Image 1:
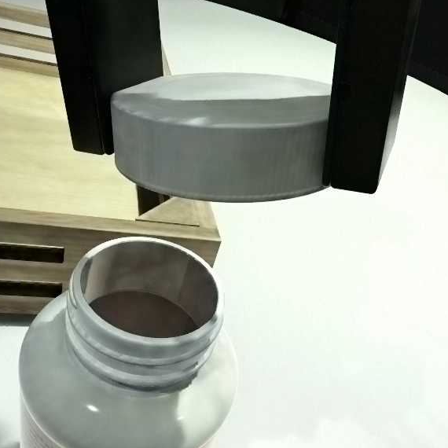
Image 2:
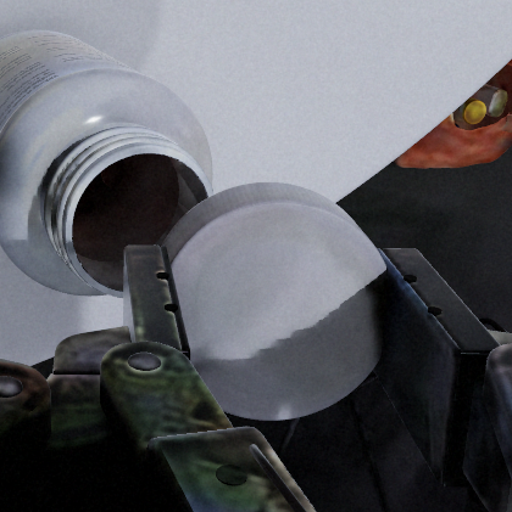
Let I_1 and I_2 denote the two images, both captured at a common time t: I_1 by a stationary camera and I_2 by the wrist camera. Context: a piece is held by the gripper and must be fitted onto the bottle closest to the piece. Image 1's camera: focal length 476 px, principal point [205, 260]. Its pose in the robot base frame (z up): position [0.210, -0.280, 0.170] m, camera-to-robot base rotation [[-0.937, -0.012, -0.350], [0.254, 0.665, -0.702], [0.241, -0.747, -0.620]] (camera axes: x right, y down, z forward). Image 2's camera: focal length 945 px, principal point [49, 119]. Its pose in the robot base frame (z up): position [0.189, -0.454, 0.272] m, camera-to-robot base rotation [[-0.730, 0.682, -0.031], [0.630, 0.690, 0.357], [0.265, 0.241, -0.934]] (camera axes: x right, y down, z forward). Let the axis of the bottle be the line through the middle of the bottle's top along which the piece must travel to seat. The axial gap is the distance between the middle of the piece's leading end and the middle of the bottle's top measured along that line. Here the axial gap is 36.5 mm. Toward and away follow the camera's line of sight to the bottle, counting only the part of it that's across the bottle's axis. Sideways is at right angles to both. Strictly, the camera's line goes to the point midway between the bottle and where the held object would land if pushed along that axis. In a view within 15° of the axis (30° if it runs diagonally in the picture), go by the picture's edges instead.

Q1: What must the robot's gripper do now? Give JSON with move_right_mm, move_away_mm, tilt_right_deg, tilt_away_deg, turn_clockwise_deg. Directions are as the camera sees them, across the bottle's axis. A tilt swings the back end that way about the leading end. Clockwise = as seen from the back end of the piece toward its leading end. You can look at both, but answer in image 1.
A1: {"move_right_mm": -8.4, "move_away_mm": 2.7, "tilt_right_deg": 15, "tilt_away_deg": -7, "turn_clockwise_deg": 0}
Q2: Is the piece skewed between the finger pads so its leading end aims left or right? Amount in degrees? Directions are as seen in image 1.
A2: 0 degrees
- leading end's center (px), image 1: [231, 156]
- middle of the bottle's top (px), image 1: [151, 283]
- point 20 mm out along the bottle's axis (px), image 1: [168, 212]
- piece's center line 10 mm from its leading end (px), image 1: [233, 97]
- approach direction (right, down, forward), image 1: [-0.24, 0.75, 0.62]
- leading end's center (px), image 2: [262, 289]
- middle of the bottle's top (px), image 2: [142, 224]
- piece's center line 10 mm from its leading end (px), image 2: [274, 312]
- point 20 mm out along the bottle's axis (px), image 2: [179, 259]
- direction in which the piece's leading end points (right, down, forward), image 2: [0.01, -0.21, 0.98]
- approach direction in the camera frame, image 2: [-0.27, -0.24, 0.93]
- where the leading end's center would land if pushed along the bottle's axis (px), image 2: [181, 219]
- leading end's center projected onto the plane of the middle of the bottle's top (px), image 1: [186, 301]
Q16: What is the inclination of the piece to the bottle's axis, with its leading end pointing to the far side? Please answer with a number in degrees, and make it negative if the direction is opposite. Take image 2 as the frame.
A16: 13
